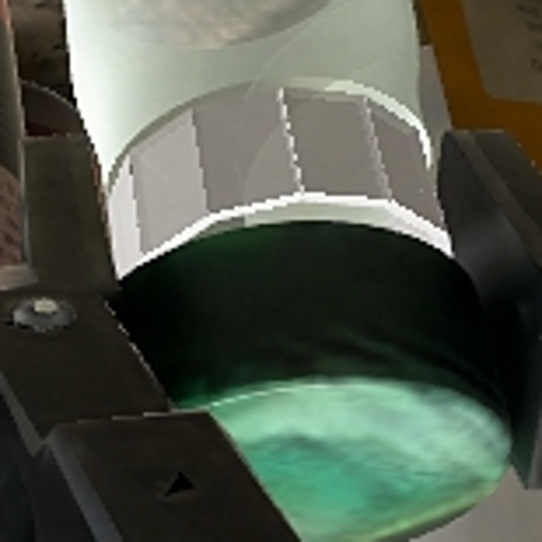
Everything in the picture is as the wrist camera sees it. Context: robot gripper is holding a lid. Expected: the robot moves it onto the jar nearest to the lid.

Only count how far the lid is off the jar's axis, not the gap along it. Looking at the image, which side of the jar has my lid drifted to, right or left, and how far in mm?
Left, 1.8 mm

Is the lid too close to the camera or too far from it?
Too close

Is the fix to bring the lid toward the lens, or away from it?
Away from the lens, 2.7 mm.

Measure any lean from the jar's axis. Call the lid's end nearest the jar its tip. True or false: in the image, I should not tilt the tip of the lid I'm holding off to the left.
False

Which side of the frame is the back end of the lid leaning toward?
Left
